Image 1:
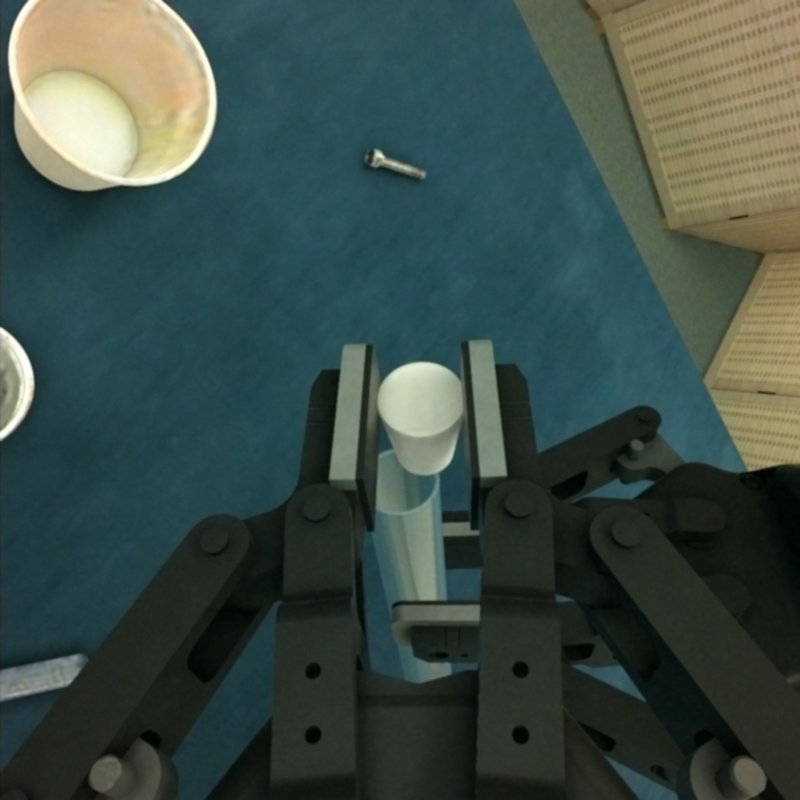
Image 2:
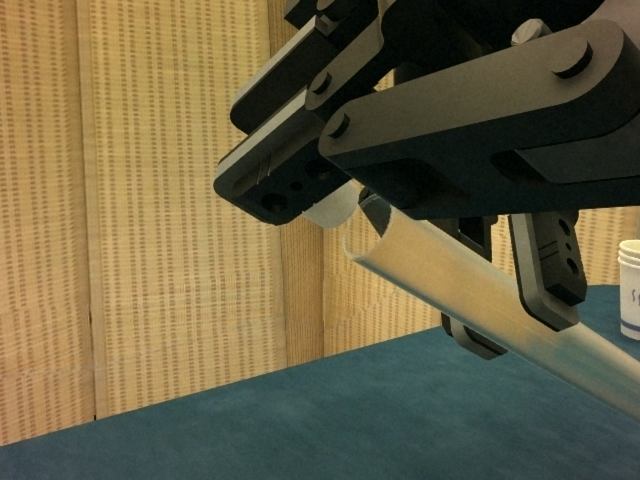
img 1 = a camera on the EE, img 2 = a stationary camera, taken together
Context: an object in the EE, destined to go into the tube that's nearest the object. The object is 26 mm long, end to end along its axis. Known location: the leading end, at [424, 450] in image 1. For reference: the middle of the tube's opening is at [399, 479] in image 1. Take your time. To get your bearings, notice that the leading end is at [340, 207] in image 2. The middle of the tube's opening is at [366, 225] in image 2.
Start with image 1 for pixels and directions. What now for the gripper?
Swing the object's tail end 6.9 degrees away from the camera, pivoting on its leading end. Move the object 7.5 mm left and 4.7 mm towards the camera. Then slide it straight in.
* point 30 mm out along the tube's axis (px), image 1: [389, 409]
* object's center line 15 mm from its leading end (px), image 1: [422, 421]
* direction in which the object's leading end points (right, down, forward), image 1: [0.06, 0.53, 0.84]
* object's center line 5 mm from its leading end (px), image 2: [328, 198]
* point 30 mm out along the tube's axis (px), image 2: [281, 173]
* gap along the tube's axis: 5.2 mm
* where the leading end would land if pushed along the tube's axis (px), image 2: [353, 215]
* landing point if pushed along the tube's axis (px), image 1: [425, 461]

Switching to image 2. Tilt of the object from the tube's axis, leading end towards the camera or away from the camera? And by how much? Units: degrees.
3.7 degrees away
